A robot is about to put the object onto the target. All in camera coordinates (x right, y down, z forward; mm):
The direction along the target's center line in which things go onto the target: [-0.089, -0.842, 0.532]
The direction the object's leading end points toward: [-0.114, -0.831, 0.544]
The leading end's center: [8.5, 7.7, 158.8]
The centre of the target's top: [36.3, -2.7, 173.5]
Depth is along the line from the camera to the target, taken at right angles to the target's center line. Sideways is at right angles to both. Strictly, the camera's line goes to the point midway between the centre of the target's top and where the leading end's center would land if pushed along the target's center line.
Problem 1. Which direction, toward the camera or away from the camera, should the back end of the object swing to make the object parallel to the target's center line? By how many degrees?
away, 1 degree
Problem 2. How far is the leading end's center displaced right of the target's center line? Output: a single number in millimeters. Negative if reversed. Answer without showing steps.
-27.1
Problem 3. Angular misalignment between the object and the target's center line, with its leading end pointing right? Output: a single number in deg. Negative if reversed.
-2
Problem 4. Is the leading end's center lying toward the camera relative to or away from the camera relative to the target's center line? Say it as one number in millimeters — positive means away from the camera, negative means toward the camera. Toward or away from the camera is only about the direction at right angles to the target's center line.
-12.7
